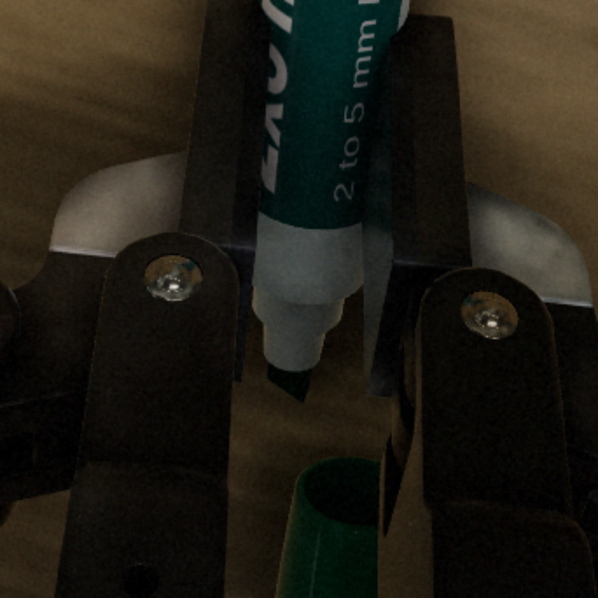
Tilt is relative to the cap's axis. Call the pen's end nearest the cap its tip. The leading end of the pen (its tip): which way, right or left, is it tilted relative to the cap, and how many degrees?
Left, 2°
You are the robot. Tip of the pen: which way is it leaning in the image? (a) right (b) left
b
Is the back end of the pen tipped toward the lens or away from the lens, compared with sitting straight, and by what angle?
Toward the lens, 8°
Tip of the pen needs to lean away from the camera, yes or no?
No
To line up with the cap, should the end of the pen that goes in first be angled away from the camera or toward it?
toward
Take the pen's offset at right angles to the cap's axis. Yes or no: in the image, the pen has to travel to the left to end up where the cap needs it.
No
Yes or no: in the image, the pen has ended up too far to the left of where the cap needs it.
Yes
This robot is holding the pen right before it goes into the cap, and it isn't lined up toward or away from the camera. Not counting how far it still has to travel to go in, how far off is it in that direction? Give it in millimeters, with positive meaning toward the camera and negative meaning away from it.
-5 mm
